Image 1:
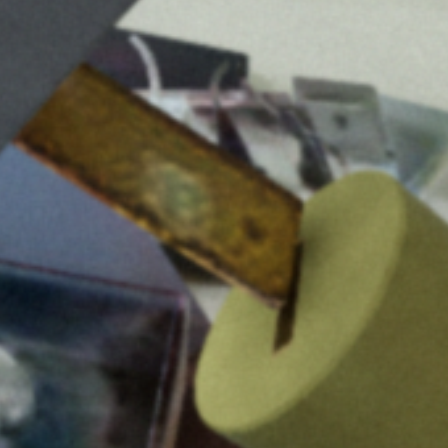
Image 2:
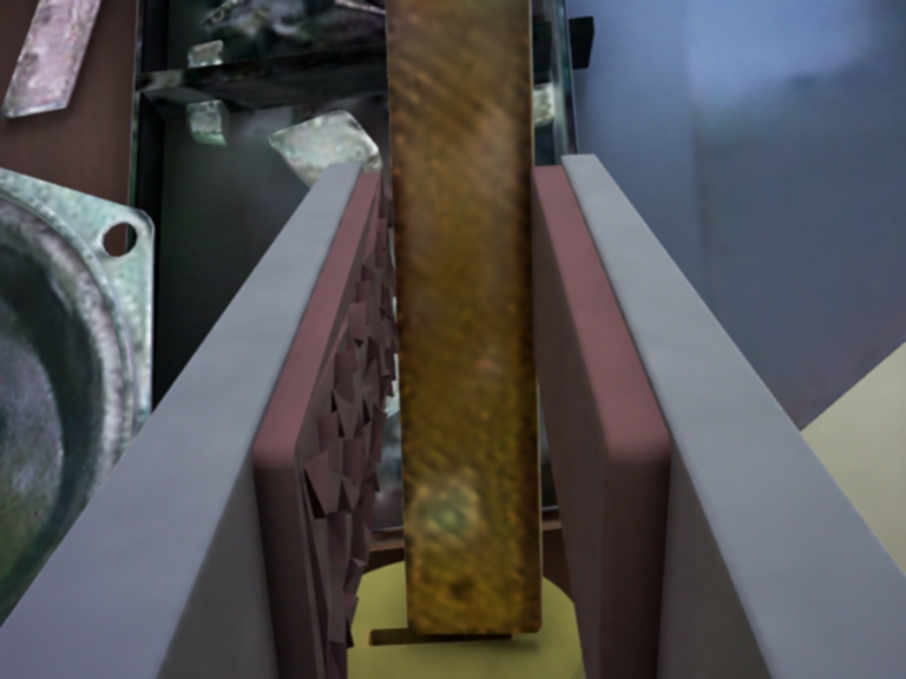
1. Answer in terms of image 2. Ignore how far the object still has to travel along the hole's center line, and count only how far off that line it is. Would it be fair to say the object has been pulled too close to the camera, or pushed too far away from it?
pulled
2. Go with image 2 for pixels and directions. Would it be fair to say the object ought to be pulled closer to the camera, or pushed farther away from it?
pushed
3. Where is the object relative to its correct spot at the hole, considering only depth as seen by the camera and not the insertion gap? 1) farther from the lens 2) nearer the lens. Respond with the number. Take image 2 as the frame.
2
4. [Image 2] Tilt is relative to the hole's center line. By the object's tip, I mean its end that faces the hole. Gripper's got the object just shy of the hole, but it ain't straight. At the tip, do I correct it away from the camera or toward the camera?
Away
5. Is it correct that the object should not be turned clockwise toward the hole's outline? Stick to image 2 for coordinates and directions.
Yes
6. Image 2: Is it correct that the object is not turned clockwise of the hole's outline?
No
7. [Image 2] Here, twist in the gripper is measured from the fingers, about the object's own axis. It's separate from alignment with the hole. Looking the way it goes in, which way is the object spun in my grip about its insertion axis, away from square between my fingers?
Clockwise
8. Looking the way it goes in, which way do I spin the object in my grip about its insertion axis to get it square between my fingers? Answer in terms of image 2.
Counterclockwise
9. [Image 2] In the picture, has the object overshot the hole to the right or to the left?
It has overshot to the right.
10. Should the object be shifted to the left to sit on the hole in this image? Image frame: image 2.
Yes
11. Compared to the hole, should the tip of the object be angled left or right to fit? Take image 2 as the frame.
Right.
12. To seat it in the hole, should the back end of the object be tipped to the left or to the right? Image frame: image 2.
left
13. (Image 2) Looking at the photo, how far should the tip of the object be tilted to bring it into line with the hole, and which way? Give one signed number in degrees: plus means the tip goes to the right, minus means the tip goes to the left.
2°
